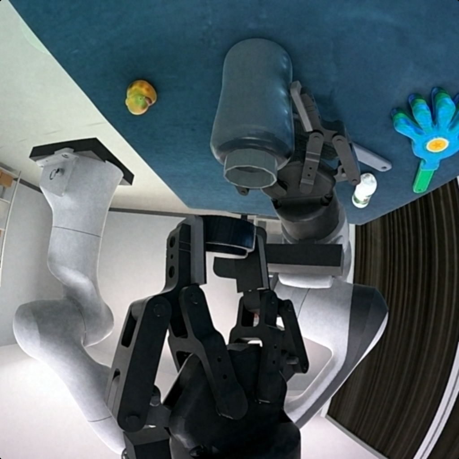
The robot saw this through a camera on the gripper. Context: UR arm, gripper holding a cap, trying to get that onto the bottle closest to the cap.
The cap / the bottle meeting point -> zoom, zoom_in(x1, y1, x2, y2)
zoom_in(140, 130, 320, 310)
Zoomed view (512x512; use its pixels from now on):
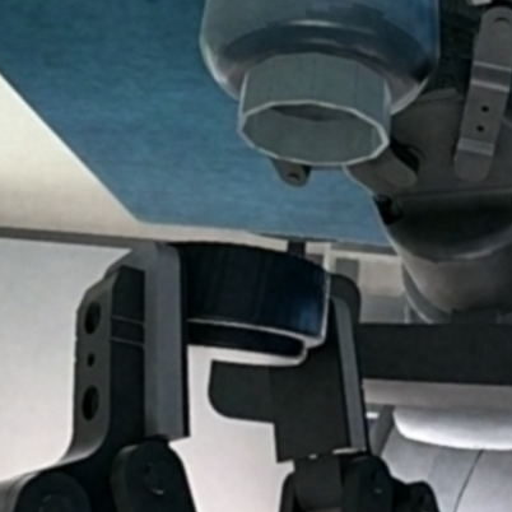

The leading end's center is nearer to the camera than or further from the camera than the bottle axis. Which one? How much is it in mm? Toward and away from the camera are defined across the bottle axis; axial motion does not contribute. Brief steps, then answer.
Leading end at [236, 265], bottle at [311, 136]
Gap along the axis ≈ 32.2 mm
Pushed straight on, it lands at [253, 132]
Its miss has a component of 3.1 px further from the camera
Scale that way ≈ 1.74 px/mm
Offset = 3.1 / 1.74 = 1.8 mm
Answer: further, 1.8 mm

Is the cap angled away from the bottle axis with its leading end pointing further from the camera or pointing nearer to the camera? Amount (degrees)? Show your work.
If it were straight, the cap would be seen about 78° from end-on
It's seen about 77° from end-on
Its tail end leans 78 - 77 = 1° nearer to the camera, so its leading end points further from the camera
Answer: further, 1°

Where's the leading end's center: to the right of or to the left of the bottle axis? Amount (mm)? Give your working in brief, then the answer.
Leading end at [236, 265], bottle at [311, 136]
Gap along the axis ≈ 32.2 mm
Pushed straight on, it lands at [253, 132]
Its miss has a component of 58.1 px to the left
Scale that way ≈ 4.28 px/mm
Offset = 58.1 / 4.28 = 13.6 mm
Answer: left, 13.6 mm

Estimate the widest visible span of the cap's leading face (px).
188 px

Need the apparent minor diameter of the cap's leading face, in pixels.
44 px

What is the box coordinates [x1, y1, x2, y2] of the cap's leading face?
[143, 237, 330, 287]

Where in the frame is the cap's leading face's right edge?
[329, 276]

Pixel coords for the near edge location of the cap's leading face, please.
[234, 240]

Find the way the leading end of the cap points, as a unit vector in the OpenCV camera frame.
[0.12, -0.97, 0.20]

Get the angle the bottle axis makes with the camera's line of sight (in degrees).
66°

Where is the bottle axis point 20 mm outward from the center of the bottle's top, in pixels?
[303, 217]

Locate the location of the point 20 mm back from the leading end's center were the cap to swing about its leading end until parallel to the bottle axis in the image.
[225, 355]

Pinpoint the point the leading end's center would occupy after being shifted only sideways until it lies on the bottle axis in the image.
[297, 270]
